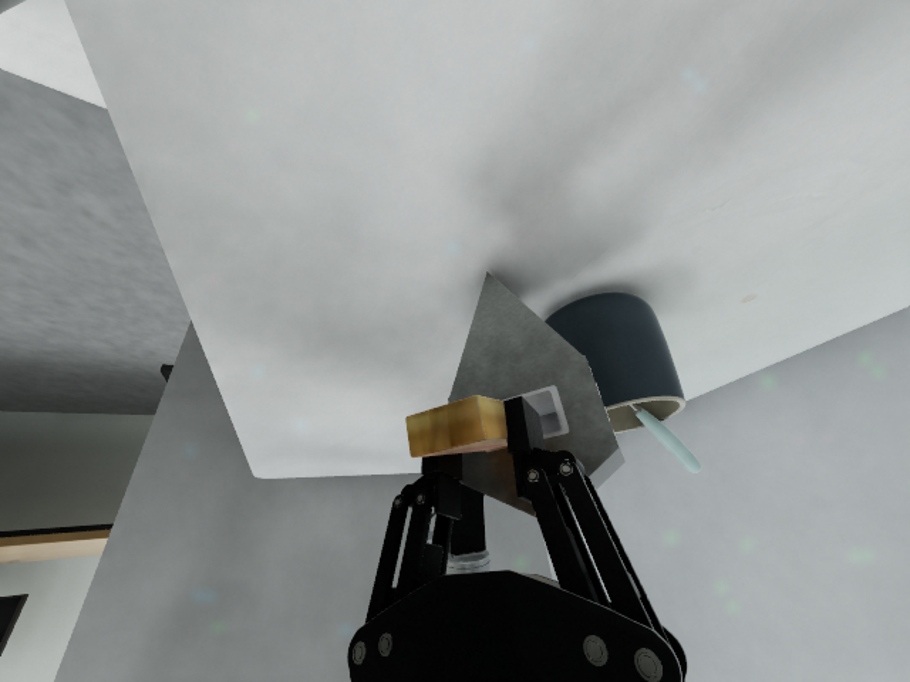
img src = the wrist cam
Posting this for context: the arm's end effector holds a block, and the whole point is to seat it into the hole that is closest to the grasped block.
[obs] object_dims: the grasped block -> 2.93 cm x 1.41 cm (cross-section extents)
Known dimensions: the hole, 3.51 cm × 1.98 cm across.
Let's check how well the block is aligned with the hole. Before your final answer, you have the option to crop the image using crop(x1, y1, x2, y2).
crop(420, 320, 620, 520)
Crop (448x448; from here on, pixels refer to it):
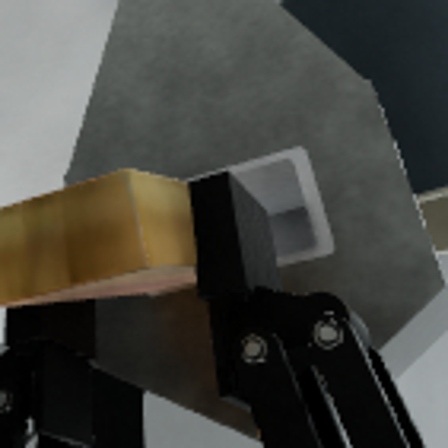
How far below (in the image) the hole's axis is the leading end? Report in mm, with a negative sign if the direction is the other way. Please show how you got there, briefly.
Leading end at (196, 245), hole at (225, 221)
Gap along the axis ≈ 3.4 mm
Pushed straight in, it lands at (202, 248)
Its miss has a component of 24.1 px toward the bottom of the picture
Scale that way ≈ 4.64 px/mm
Offset = 24.1 / 4.64 = 5.2 mm
=> 5.2
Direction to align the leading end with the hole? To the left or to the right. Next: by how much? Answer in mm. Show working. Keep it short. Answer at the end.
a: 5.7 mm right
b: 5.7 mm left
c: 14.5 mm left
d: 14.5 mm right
Leading end at (196, 245), hole at (225, 221)
Gap along the axis ≈ 3.4 mm
Pushed straight in, it lands at (202, 248)
Its miss has a component of 25.4 px to the left
Scale that way ≈ 4.48 px/mm
Offset = 25.4 / 4.48 = 5.7 mm
=> a
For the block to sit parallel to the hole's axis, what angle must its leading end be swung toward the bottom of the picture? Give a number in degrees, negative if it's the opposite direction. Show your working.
Leading end at (196, 245)
50 mm back along its center line: (81, 241)
If it were straight, that would be at (91, 177)
The difference has a component of 60.6 px toward the bottom of the picture
At about 6.23 px/mm, that's 60.6 / 6.23 = 9.7 mm
Its rear end leans asin(9.7 / 50) = 11° that way, so its leading end points toward the top of the picture
=> 11
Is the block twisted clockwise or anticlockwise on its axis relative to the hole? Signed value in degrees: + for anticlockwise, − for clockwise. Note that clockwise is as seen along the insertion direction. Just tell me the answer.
-1
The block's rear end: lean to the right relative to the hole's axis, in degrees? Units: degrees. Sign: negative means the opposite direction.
-3
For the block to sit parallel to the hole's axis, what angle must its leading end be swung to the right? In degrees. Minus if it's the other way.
-3
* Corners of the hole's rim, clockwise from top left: (143, 199), (292, 156), (318, 247), (158, 286)
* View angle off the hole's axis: 22°
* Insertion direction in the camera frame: [0.46, 0.43, 0.78]
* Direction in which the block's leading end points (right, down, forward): [0.49, 0.24, 0.84]
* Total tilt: 12°
